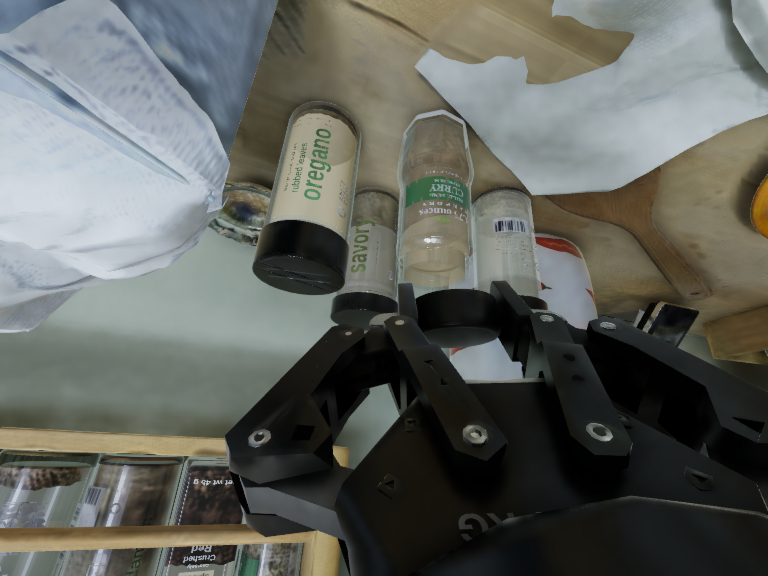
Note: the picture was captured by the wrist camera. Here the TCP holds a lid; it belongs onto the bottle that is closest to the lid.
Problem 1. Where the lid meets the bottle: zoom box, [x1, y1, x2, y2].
[360, 200, 550, 390]
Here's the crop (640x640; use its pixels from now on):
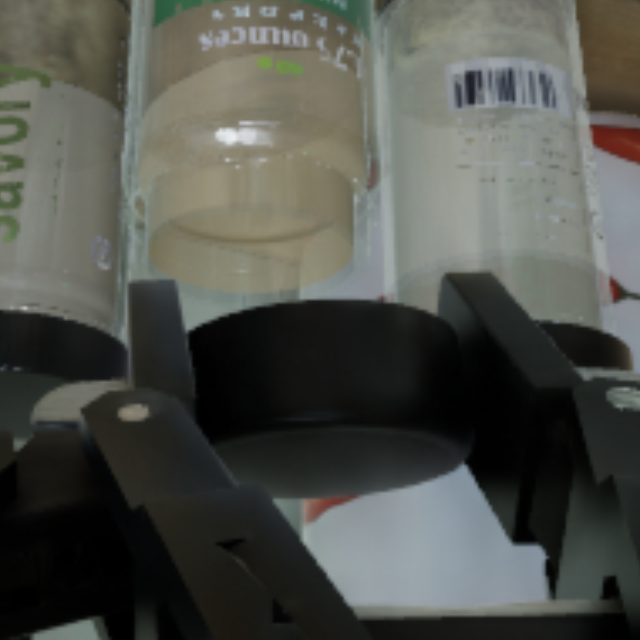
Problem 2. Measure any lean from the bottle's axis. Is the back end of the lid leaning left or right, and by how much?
Right, 4°
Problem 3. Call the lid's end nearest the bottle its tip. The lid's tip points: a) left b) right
a
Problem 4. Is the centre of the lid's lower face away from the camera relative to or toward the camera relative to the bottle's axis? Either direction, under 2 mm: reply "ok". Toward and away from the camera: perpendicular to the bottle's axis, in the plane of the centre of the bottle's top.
Toward
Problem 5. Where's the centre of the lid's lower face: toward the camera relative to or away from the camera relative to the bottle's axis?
Toward
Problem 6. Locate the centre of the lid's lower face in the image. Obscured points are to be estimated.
(309, 352)
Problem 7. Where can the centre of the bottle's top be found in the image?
(249, 263)
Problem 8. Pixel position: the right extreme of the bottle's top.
(371, 262)
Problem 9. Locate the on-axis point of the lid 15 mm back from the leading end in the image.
(318, 454)
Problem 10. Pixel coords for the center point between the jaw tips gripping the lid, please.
(301, 334)
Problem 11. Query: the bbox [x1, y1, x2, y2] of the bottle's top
[131, 207, 370, 309]
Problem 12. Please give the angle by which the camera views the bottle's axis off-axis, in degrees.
65°
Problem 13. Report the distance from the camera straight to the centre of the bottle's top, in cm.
18.5 cm
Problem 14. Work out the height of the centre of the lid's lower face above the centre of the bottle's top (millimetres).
18.5 mm
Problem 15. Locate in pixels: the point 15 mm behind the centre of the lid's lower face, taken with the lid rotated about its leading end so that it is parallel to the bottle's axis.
(311, 454)
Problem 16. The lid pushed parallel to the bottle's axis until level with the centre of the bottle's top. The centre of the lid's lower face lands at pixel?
(308, 237)
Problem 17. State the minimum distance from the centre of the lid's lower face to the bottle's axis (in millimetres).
12.6 mm
